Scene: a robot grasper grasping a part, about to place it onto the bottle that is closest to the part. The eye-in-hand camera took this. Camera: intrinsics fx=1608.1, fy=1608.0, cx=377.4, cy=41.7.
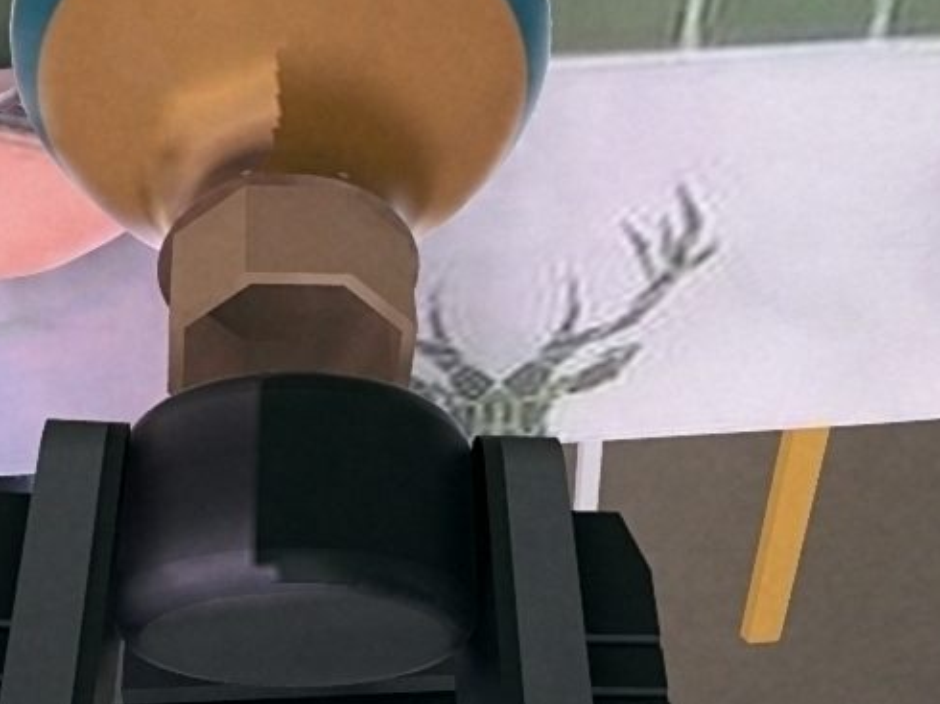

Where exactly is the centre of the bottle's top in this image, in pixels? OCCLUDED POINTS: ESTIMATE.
(290, 361)
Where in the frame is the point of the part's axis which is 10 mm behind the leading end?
(296, 549)
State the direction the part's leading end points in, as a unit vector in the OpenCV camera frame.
[-0.01, -0.80, 0.61]
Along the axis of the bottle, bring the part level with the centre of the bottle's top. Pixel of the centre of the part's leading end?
(296, 341)
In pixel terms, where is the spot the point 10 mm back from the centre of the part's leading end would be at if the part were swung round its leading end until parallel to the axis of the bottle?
(301, 533)
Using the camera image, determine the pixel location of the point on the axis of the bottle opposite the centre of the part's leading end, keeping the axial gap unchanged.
(292, 456)
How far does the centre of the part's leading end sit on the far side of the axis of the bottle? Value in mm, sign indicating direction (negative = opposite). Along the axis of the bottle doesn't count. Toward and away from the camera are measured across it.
-2.8
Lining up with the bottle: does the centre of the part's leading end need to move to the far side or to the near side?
Far side
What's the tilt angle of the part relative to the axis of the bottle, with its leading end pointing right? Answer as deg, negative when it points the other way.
2
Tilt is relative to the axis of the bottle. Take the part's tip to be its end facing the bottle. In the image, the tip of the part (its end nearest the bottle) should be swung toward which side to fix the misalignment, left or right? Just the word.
left
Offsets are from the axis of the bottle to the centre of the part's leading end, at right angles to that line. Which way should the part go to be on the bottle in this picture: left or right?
left
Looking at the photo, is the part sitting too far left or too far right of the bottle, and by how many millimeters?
Too far right, 0.6 mm
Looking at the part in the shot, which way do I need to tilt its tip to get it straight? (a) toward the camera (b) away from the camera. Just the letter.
b
